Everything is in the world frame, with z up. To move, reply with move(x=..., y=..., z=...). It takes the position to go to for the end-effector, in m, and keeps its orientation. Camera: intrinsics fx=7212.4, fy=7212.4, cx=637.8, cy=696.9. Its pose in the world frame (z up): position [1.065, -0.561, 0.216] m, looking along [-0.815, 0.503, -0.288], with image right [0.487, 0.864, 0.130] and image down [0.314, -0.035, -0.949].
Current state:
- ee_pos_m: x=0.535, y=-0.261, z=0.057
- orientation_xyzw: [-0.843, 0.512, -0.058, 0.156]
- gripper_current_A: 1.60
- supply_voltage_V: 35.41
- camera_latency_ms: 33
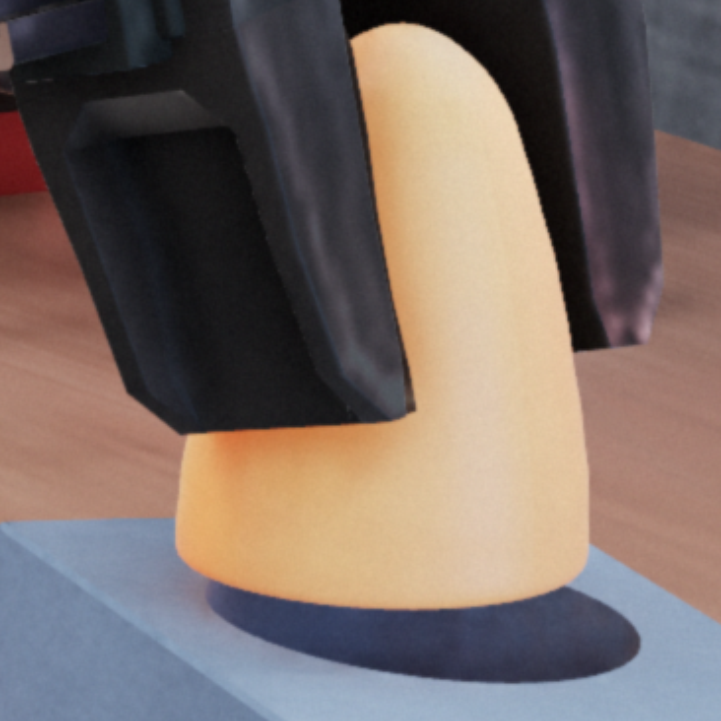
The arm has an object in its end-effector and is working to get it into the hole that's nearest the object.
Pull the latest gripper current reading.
1.60 A
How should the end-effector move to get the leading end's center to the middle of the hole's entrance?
move(x=0.537, y=-0.257, z=0.052)
